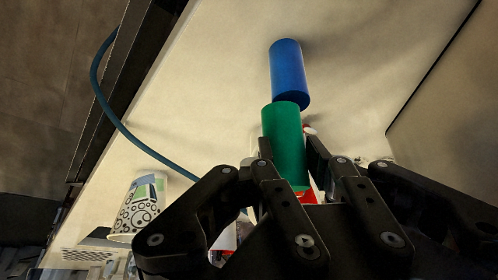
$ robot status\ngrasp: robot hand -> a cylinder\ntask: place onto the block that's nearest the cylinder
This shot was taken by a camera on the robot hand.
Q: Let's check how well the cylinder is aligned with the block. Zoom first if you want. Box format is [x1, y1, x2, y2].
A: [200, 40, 350, 190]
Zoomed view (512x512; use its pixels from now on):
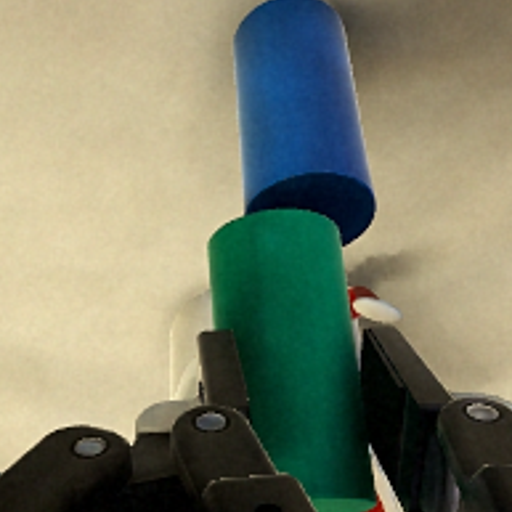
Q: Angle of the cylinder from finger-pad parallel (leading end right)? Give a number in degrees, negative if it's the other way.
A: -1
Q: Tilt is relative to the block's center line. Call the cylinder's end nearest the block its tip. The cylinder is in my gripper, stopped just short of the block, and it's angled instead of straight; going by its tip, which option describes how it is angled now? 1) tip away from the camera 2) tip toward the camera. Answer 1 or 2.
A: 2
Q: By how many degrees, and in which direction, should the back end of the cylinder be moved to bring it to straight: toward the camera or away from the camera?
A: 11°, toward the camera
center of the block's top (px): (309, 218)
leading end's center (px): (272, 240)
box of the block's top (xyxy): [244, 172, 376, 257]
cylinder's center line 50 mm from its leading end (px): (296, 459)
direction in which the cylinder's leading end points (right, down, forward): [-0.05, -0.93, 0.35]
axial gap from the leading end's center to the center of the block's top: 5.5 mm
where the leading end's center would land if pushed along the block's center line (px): (270, 221)
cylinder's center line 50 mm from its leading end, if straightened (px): (291, 444)
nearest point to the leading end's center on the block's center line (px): (312, 237)
